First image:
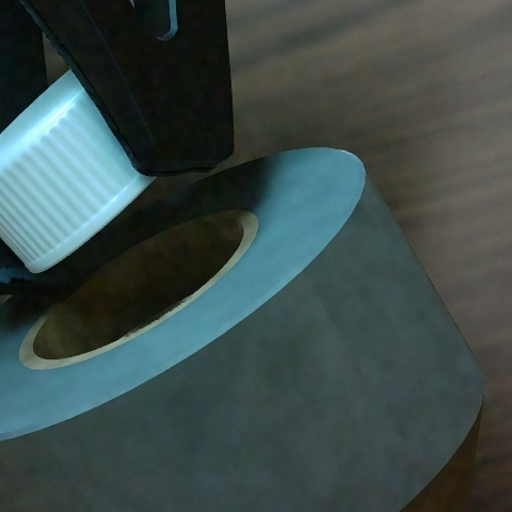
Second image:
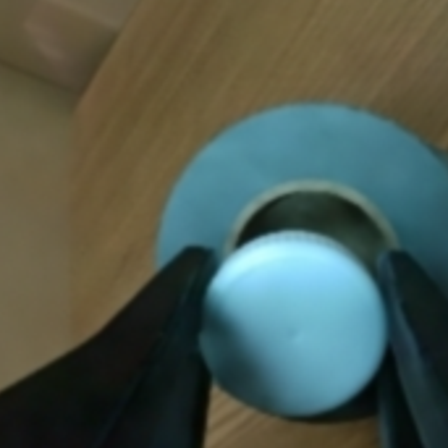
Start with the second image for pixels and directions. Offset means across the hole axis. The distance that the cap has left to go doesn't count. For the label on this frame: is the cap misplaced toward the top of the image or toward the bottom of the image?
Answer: Bottom
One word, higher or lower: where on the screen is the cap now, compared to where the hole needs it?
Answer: lower
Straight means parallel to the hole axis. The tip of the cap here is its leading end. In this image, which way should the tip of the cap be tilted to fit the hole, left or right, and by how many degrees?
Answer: Right, 14 degrees
